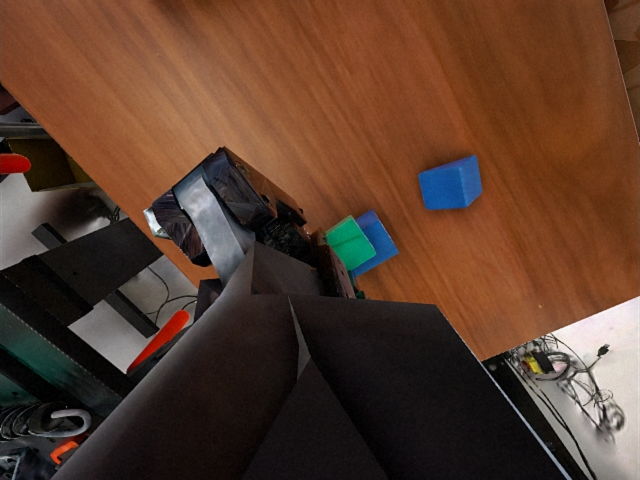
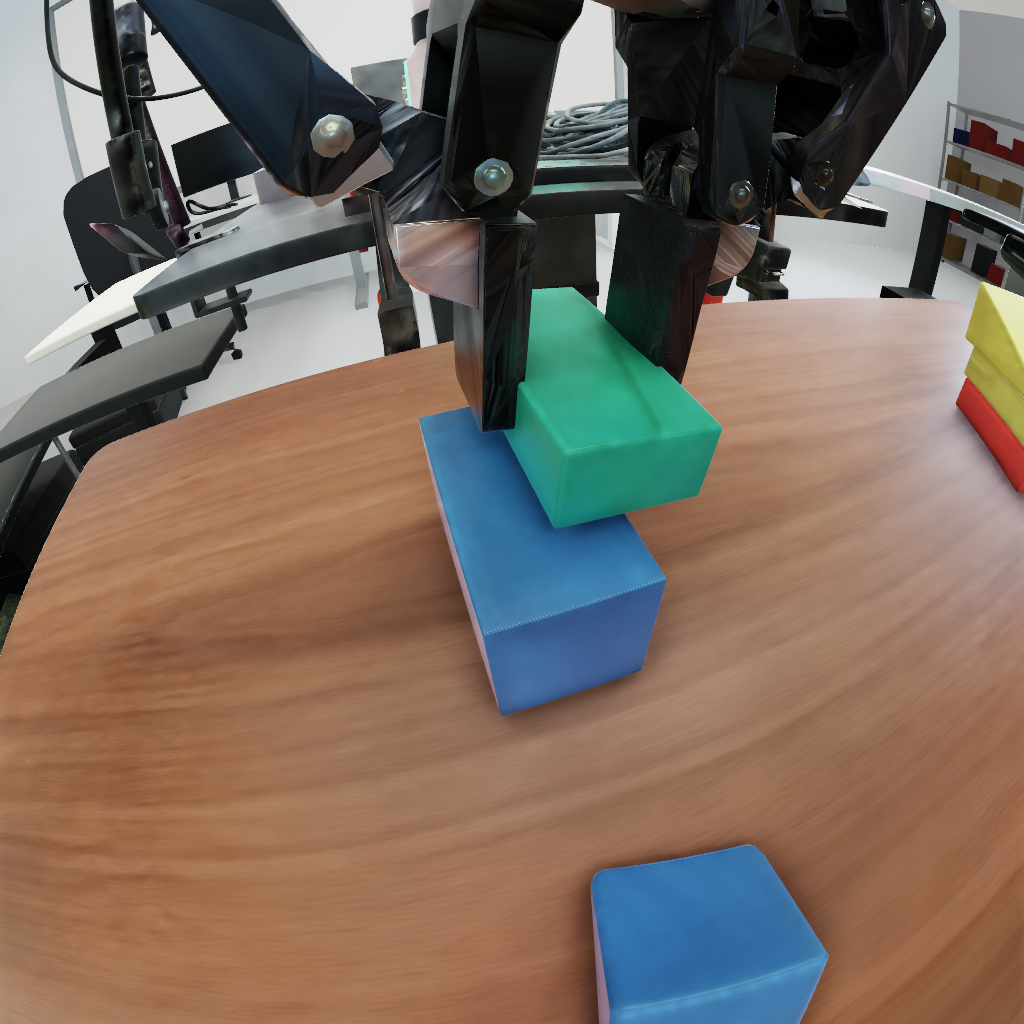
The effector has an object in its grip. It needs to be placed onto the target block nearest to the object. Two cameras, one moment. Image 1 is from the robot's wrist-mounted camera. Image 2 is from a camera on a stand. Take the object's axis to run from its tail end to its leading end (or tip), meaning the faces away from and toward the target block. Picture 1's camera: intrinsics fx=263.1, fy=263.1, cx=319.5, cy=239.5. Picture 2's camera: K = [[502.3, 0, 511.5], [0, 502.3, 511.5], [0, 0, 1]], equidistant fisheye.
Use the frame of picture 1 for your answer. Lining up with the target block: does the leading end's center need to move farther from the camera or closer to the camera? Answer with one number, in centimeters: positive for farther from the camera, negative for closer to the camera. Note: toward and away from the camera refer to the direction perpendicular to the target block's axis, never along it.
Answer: 0.50
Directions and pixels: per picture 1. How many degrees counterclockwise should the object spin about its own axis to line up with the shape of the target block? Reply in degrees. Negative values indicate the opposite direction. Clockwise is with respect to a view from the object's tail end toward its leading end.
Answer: -1
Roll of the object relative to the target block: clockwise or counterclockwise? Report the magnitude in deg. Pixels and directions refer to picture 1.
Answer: counterclockwise, 1°
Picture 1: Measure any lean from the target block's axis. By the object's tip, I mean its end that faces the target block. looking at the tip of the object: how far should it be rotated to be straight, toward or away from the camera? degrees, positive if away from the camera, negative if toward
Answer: -6°
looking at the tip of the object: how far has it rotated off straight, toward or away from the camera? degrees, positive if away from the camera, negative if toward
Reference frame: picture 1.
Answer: +6°
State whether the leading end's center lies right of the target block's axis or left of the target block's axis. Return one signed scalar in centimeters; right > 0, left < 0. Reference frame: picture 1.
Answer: -1.80
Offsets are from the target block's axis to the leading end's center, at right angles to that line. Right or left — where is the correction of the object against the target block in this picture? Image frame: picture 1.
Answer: Right
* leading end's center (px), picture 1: [325, 255]
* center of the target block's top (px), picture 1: [351, 258]
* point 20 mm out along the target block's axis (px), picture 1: [353, 272]
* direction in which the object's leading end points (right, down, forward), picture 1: [0.05, -0.27, 0.96]
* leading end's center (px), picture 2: [562, 411]
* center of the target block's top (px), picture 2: [518, 481]
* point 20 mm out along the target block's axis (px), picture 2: [510, 384]
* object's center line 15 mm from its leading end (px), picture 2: [569, 345]
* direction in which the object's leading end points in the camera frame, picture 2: [-0.03, 0.70, 0.71]
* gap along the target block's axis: 0.42 cm
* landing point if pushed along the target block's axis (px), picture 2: [562, 428]
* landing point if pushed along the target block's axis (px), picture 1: [325, 253]
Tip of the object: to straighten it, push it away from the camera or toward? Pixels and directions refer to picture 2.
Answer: Toward
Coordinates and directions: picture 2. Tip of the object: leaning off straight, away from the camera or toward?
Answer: Away
